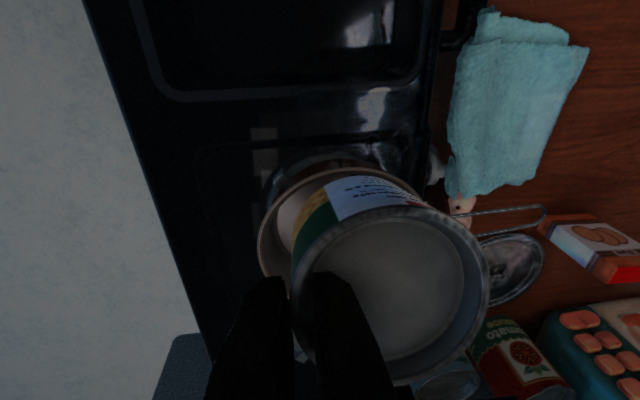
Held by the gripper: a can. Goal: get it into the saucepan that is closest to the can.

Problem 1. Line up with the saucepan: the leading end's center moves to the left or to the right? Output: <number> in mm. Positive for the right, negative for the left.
-7.6
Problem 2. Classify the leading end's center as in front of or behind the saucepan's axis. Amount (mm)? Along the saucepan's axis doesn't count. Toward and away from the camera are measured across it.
12.3 mm in front
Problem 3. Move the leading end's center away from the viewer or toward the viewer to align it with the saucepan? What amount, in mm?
12.3 mm away
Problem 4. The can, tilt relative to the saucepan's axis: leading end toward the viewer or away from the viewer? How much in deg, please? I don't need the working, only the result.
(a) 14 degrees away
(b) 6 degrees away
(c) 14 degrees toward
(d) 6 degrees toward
a
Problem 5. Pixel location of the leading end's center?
(358, 239)
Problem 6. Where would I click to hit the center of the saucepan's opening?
(345, 248)
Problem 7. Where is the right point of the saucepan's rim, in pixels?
(425, 223)
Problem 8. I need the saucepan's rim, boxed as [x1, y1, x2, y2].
[263, 172, 424, 305]
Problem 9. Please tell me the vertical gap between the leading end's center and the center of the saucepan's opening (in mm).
11.8
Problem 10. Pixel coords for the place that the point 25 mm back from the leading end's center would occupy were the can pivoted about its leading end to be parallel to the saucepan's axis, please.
(370, 274)
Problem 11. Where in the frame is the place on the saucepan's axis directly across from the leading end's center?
(349, 262)
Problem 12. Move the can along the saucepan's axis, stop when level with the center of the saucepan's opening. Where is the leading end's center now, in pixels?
(353, 226)
